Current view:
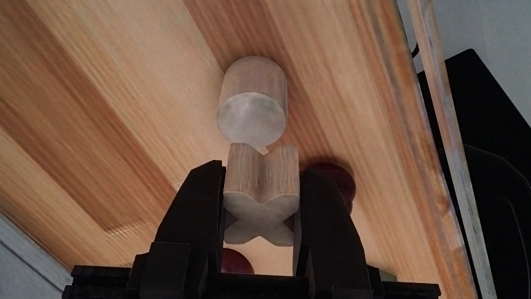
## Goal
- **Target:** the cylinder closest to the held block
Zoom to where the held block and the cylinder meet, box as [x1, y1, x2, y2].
[170, 50, 380, 260]
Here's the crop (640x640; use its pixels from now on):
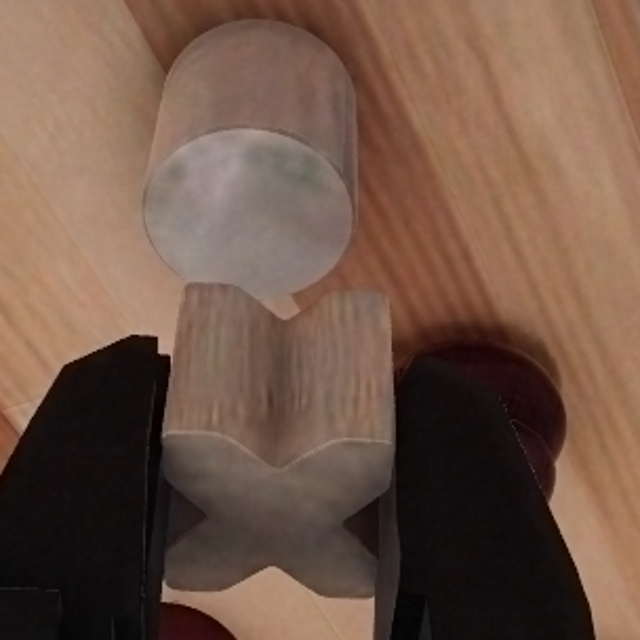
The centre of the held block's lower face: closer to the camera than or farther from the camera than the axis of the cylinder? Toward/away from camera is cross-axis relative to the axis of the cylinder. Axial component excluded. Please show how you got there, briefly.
Leading end at [281, 366], cylinder at [248, 219]
Gap along the axis ≈ 26.4 mm
Pushed straight on, it lands at [289, 236]
Its miss has a component of 14.2 px farther from the camera
Scale that way ≈ 6.05 px/mm
Offset = 14.2 / 6.05 = 2.3 mm
=> farther
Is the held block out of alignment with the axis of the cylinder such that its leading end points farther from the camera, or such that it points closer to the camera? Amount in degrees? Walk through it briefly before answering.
If it were straight, the held block would be seen about 42° from end-on
It's seen about 42° from end-on
Its rear end leans 42 - 42 = 0°
=> 0°
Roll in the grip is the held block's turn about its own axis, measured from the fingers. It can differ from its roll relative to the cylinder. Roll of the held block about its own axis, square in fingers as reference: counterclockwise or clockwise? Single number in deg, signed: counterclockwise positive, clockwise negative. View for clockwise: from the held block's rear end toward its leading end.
1
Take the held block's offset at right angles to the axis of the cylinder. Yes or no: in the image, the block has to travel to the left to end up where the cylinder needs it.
Yes
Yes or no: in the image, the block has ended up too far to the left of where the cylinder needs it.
No
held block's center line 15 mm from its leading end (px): [277, 457]
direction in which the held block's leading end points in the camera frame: [0.03, -0.63, 0.77]
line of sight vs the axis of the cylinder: 36°
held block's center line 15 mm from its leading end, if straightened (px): [276, 456]
